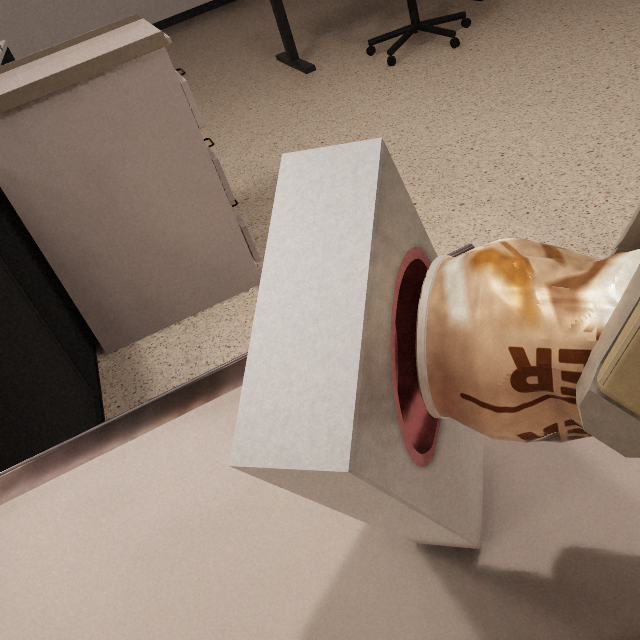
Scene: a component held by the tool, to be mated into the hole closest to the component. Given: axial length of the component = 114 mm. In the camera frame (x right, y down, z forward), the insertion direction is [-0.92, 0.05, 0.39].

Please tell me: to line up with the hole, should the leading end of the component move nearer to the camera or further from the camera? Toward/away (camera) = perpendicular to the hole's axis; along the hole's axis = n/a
nearer
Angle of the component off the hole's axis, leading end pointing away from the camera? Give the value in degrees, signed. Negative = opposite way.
+3.1
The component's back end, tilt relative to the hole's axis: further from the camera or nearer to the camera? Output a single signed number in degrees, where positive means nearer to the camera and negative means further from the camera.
+3.1
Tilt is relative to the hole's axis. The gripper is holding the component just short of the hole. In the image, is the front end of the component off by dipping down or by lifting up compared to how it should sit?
up
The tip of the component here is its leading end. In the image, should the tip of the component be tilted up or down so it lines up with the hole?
down
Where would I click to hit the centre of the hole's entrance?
(422, 355)
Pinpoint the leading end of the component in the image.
(440, 336)
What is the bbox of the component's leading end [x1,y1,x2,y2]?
[415, 255, 460, 417]
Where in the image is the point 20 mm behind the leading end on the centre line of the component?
(500, 338)
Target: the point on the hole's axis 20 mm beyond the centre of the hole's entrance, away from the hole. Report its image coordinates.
(483, 353)
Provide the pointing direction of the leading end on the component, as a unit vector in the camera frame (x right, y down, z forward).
[-0.90, -0.02, 0.44]
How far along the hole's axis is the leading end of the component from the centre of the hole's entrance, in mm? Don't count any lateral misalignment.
5 mm
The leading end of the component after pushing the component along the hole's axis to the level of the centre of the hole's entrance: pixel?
(425, 337)
